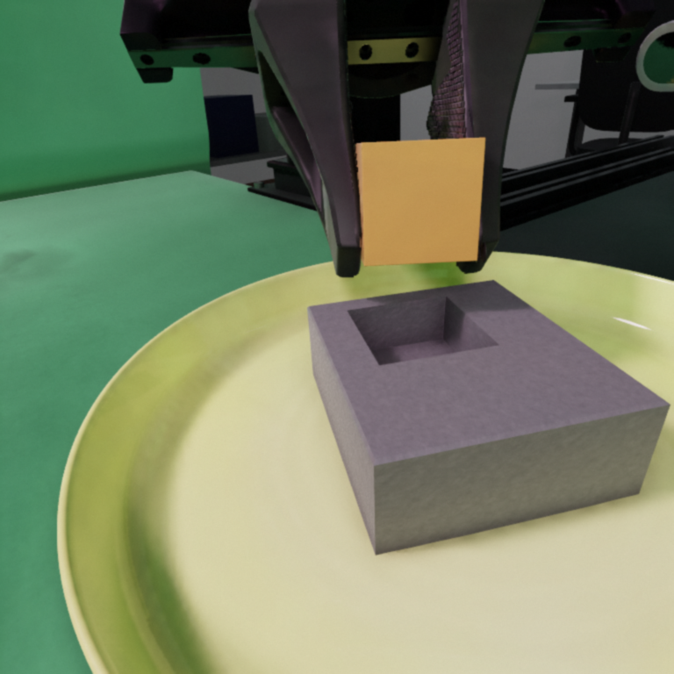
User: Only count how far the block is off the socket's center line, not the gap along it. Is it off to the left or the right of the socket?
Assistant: left
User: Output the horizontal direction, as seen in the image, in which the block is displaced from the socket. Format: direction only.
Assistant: left
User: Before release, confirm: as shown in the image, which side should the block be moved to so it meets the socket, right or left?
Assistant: Right
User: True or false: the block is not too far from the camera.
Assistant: False
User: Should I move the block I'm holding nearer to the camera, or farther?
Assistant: I should move it nearer.
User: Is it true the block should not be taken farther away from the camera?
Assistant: Yes
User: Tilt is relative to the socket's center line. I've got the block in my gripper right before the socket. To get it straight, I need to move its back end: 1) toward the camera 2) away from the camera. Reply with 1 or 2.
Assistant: 1
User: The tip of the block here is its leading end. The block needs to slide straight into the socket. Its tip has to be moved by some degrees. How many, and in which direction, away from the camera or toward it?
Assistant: 7.4 degrees, away from the camera.
